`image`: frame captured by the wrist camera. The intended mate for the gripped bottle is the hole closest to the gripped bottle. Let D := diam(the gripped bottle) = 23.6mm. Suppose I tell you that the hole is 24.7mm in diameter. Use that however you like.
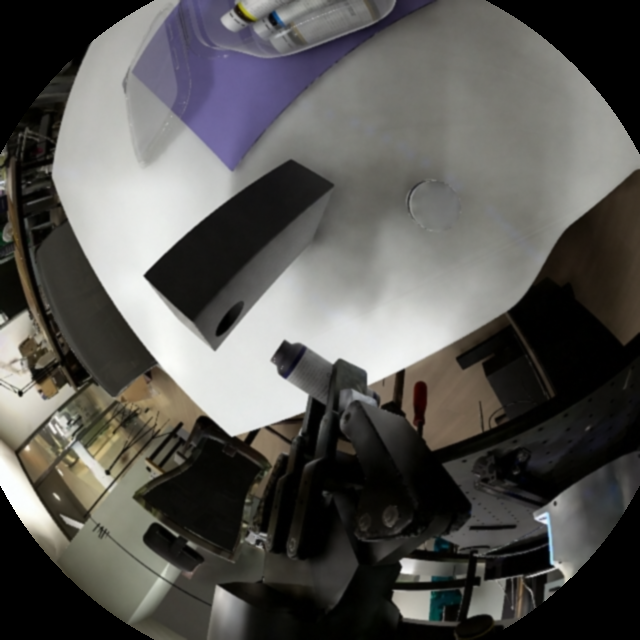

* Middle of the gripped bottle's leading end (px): [277, 350]
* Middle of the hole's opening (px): [230, 319]
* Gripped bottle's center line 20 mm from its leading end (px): [304, 368]
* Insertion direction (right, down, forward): [-0.80, -0.60, -0.02]
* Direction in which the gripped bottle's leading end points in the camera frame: [-0.82, -0.57, -0.06]
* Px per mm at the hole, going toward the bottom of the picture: 1.8
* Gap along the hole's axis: 30.8 mm
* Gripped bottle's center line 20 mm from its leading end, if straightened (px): [304, 370]
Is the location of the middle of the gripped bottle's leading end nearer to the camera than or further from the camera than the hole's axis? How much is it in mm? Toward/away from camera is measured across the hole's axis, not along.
13.5 mm further
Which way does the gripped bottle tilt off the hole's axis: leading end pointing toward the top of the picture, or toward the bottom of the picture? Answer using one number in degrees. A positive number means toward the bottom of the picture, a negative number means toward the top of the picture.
3
